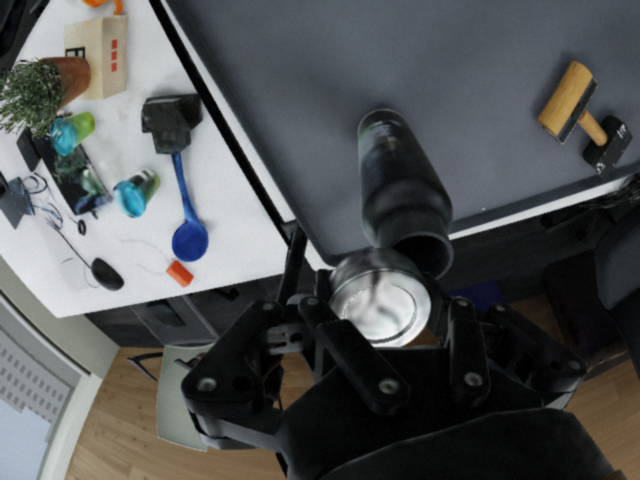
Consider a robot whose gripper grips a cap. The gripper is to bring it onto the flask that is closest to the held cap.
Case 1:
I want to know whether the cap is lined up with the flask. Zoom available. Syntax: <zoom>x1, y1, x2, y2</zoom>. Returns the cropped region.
<zoom>290, 140, 540, 390</zoom>
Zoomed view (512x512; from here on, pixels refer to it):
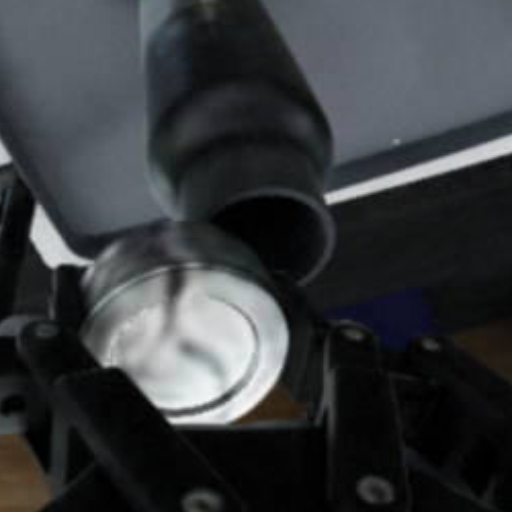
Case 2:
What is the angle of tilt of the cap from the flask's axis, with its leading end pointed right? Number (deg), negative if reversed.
-8
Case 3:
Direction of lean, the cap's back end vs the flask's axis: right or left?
Right
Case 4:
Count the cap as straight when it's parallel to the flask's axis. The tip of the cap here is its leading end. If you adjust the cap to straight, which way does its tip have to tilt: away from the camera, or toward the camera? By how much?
Toward the camera, 15 degrees
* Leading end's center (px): [173, 310]
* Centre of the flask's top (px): [261, 249]
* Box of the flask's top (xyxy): [185, 187, 335, 300]
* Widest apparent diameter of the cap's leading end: 197 px
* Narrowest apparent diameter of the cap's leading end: 163 px
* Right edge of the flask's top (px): [336, 237]
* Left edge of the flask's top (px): [184, 260]
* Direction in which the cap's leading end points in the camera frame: [0.03, -0.39, 0.92]
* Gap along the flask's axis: 23 mm
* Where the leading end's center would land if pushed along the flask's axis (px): [170, 254]
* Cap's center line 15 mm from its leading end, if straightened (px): [175, 352]
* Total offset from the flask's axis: 28 mm
